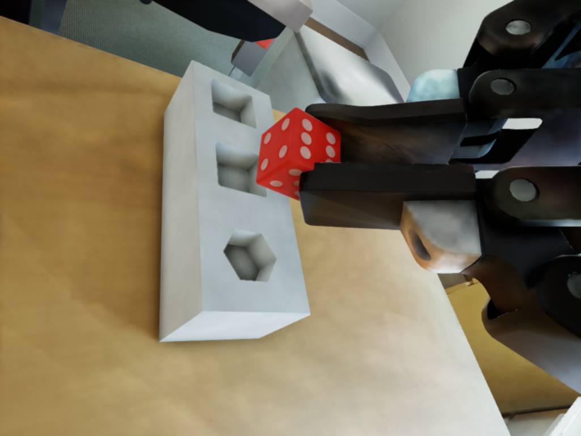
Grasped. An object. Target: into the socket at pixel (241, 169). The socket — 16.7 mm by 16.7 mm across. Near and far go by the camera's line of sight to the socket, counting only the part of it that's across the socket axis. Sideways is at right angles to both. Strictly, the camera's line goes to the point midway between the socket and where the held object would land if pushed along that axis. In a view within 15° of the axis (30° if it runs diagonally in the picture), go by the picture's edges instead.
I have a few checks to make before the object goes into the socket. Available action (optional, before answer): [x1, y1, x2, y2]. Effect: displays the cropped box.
[140, 120, 390, 370]
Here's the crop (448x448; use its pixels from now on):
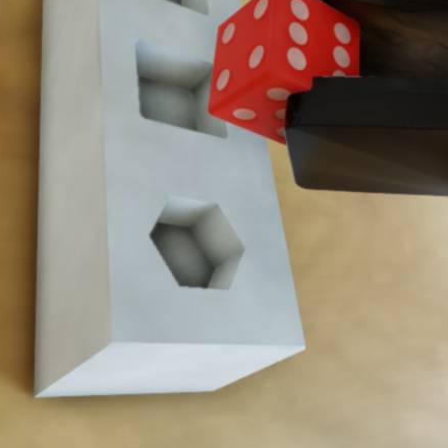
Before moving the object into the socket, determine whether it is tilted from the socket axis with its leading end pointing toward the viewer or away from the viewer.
away
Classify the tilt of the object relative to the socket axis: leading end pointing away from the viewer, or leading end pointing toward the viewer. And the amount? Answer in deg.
away, 10°
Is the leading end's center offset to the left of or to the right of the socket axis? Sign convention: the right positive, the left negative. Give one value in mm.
8
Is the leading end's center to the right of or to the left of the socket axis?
right
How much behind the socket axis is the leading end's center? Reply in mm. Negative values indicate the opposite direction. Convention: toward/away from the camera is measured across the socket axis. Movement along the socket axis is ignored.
-8
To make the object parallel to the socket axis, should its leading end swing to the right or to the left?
right
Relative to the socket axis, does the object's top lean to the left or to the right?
right
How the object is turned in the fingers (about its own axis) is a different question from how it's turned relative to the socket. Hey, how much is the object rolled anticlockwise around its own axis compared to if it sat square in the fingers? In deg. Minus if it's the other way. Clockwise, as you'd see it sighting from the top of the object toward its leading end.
1
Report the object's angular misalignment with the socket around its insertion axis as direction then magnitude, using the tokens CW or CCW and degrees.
CW 7
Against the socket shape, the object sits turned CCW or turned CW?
CW
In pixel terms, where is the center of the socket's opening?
(181, 88)
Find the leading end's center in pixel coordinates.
(253, 88)
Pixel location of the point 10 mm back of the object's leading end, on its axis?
(296, 60)
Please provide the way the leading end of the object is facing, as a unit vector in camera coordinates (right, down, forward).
[-0.61, 0.26, 0.75]
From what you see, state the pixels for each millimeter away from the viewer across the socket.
3.8
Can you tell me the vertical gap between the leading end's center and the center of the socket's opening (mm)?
16 mm
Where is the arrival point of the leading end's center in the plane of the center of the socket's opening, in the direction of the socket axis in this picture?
(196, 143)
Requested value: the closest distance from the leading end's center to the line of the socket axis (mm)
11 mm
